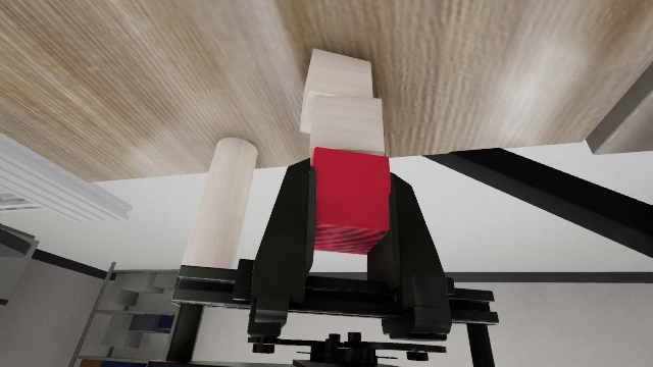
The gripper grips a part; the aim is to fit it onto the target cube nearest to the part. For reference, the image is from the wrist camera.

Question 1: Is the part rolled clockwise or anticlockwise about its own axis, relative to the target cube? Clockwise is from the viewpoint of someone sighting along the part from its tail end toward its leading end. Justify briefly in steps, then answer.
Across its leading end, its midline runs from (309, 167) to (377, 176)
Matched to the target cube, that would run from (309, 170) to (378, 173)
So it's rolled about 10° clockwise
So: Clockwise

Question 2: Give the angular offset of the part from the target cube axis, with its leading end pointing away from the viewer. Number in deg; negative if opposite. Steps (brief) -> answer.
If it were straight, the part would be seen about 57° from end-on
It's seen about 58° from end-on
Its tail end leans 58 - 57 = 1° away from the viewer, so its leading end points toward the viewer
So: -1

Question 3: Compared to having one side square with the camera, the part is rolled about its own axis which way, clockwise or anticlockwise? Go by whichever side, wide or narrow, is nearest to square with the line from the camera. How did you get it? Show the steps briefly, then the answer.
Across its leading end, its midline runs from (309, 167) to (377, 176)
Square to the camera, that would run from (309, 171) to (379, 171)
So it's rolled about 13° clockwise
So: Clockwise

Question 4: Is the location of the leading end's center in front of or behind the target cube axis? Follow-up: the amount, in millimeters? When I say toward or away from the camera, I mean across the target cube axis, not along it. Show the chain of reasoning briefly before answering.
Leading end at (344, 171), target cube at (344, 170)
Gap along the axis ≈ 4.5 mm
Pushed straight on, it lands at (344, 162)
Its miss has a component of 7.8 px toward the viewer
Scale that way ≈ 1.32 px/mm
Offset = 7.8 / 1.32 = 5.9 mm
So: In front, 5.9 mm

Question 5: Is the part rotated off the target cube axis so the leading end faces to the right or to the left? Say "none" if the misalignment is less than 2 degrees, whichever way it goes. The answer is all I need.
none
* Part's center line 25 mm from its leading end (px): (343, 229)
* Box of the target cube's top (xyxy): [308, 147, 385, 189]
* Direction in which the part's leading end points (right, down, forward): [0.04, -0.87, 0.49]
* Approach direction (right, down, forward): [0.05, -0.86, 0.51]
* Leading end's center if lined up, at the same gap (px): (344, 179)
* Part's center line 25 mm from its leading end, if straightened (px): (342, 228)
